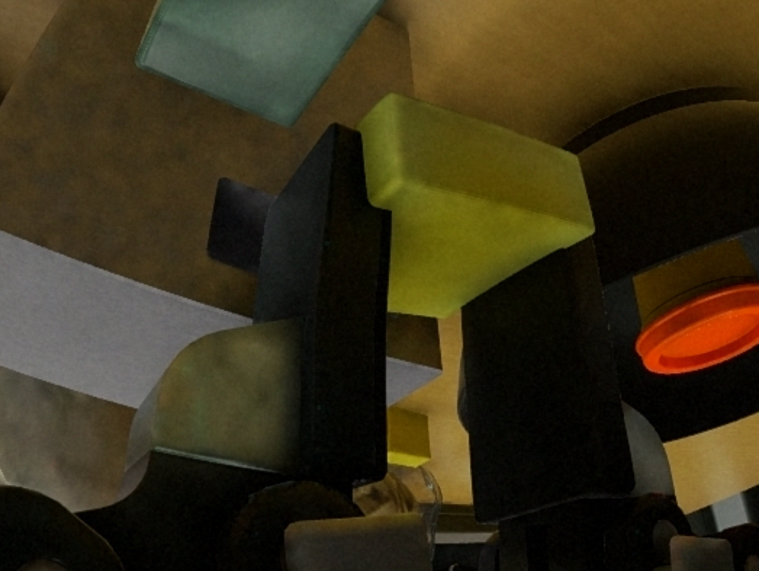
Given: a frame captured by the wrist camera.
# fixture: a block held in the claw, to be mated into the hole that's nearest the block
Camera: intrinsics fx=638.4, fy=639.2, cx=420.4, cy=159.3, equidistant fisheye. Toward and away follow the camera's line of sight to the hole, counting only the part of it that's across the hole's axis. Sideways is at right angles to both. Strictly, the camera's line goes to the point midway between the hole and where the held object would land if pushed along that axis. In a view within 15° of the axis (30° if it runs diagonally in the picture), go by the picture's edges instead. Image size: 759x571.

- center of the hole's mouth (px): (310, 248)
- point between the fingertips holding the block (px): (423, 211)
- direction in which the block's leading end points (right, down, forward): [-0.54, 0.50, 0.67]
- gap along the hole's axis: 4.8 mm
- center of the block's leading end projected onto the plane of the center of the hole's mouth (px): (344, 289)

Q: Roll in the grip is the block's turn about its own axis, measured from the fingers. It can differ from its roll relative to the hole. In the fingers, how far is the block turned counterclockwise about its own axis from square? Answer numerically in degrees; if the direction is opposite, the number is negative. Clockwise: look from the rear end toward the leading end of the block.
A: 6.6

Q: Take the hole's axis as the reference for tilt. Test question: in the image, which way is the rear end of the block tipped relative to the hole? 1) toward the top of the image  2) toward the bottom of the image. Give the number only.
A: 2

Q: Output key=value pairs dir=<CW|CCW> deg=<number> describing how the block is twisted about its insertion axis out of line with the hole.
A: dir=CCW deg=7.2

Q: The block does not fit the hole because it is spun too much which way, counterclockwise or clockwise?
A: counterclockwise

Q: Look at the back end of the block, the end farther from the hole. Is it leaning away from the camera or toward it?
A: Toward it

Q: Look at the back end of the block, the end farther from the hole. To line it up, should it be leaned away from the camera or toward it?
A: Away
